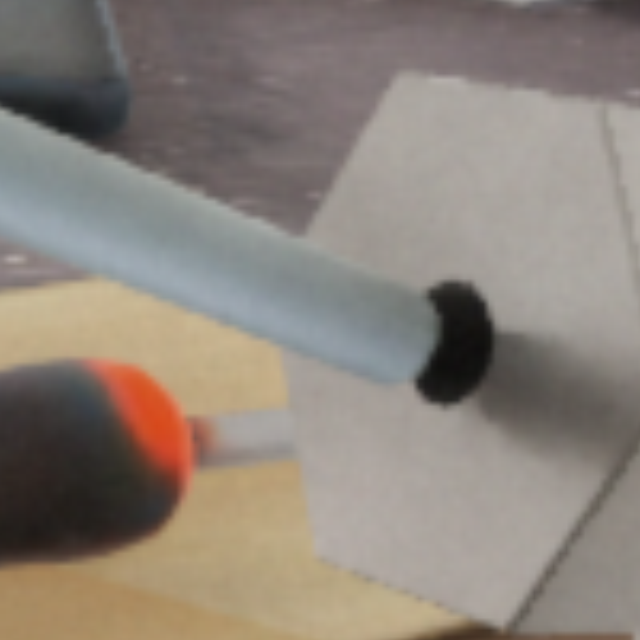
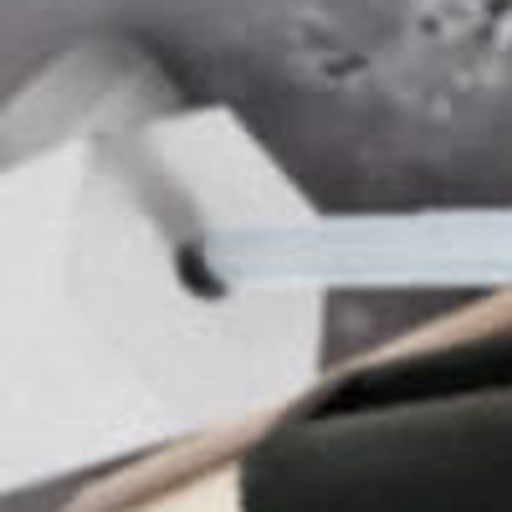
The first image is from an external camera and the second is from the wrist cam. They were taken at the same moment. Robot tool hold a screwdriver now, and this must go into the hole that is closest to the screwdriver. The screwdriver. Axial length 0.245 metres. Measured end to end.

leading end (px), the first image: (412, 343)
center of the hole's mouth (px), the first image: (448, 342)
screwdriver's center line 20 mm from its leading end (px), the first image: (178, 244)
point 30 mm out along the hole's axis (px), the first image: (80, 309)
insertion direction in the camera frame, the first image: [0.73, 0.07, 0.68]
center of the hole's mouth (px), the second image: (206, 264)
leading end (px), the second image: (224, 255)
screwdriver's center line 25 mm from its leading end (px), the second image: (347, 250)
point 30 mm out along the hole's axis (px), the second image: (377, 201)
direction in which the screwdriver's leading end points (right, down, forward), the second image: [-0.68, 0.07, 0.73]
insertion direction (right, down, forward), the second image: [-0.75, 0.27, 0.61]
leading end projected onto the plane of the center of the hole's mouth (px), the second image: (206, 262)
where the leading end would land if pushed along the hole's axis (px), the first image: (449, 347)

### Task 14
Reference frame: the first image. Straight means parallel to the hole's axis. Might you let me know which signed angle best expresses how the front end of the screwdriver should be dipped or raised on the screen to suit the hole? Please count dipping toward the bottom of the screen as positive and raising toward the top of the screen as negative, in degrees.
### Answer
-14°

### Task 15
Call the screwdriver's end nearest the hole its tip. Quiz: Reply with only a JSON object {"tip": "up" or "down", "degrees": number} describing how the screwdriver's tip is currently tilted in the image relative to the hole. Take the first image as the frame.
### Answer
{"tip": "down", "degrees": 14}

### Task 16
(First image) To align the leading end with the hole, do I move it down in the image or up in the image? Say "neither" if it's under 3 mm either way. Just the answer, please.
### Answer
neither

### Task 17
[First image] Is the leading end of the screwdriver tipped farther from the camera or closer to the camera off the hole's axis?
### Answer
closer

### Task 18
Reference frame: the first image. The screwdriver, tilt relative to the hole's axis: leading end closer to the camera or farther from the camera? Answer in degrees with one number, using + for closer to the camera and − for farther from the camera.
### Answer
2

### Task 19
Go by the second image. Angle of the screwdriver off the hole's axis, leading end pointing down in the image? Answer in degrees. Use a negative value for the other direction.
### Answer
-9
